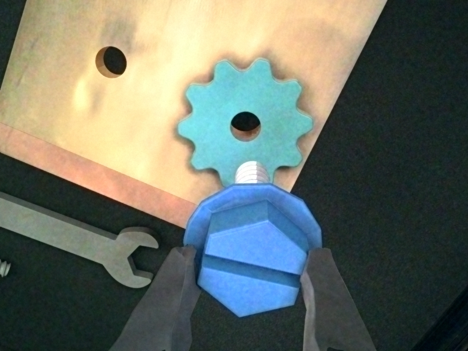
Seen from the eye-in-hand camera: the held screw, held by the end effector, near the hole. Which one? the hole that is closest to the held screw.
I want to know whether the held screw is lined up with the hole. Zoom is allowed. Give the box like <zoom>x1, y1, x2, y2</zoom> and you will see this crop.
<zoom>140, 70, 340, 270</zoom>
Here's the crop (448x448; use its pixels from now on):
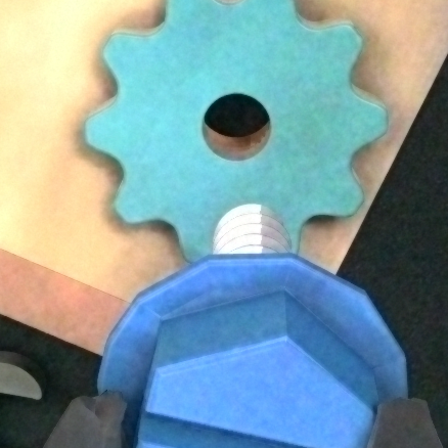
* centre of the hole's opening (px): [236, 127]
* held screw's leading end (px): [250, 234]
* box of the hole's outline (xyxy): [202, 94, 270, 160]
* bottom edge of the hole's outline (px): [236, 161]
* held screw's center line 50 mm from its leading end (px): [250, 405]
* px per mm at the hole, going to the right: 5.7
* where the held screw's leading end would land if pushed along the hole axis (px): [250, 177]

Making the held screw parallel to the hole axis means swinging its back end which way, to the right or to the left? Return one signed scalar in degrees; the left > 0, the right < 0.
0

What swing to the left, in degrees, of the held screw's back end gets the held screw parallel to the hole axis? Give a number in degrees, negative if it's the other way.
0

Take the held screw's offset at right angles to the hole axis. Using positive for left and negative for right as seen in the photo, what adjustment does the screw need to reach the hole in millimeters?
+2.5 mm

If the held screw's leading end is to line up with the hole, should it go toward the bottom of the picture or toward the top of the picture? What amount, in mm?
up, 9.1 mm

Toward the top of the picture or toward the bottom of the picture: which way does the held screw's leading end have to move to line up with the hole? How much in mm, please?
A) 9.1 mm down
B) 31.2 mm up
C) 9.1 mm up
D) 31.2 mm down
C

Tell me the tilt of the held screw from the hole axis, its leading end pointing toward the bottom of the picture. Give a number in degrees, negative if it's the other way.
-4
